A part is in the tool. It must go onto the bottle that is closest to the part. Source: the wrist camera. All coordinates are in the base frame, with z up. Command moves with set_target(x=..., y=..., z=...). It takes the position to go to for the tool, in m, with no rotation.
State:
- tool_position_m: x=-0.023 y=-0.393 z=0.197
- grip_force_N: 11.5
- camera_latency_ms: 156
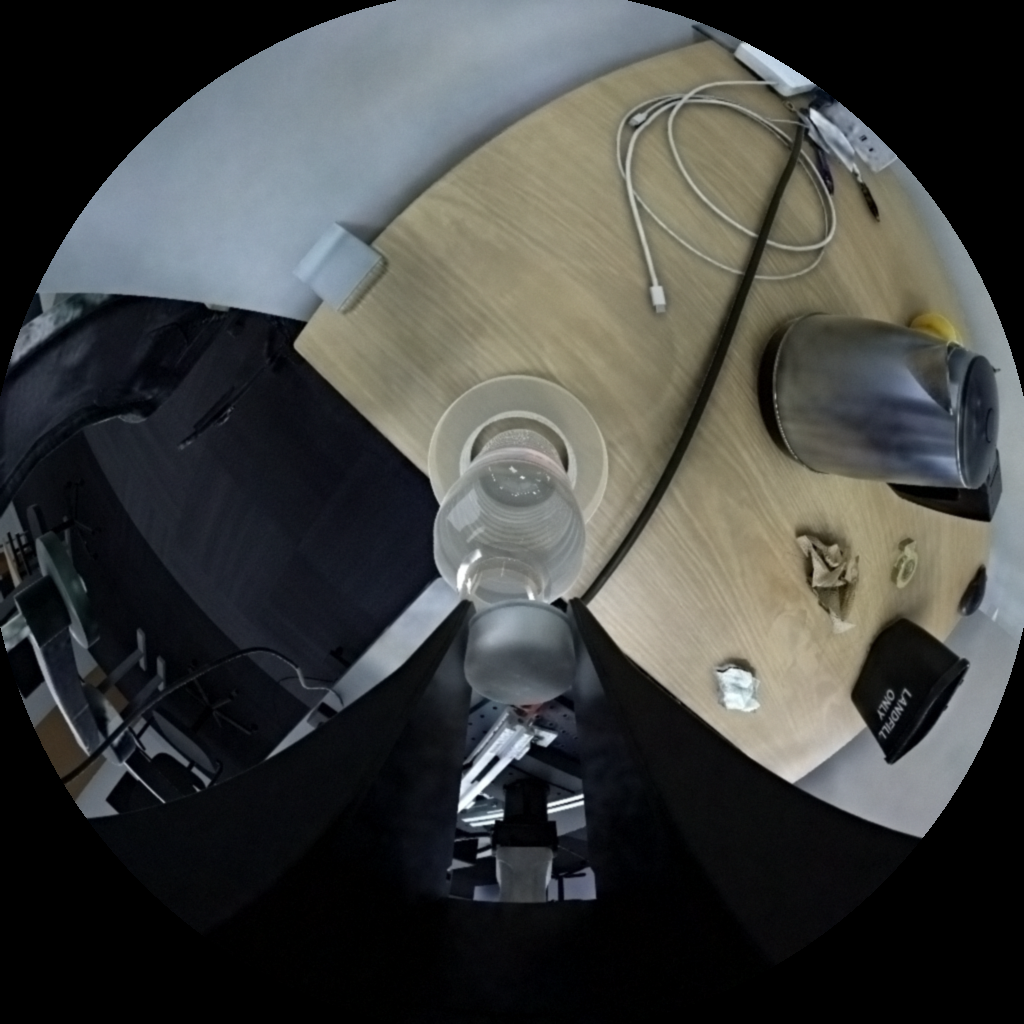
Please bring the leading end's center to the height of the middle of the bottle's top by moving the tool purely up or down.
set_target(x=-0.023, y=-0.393, z=0.182)
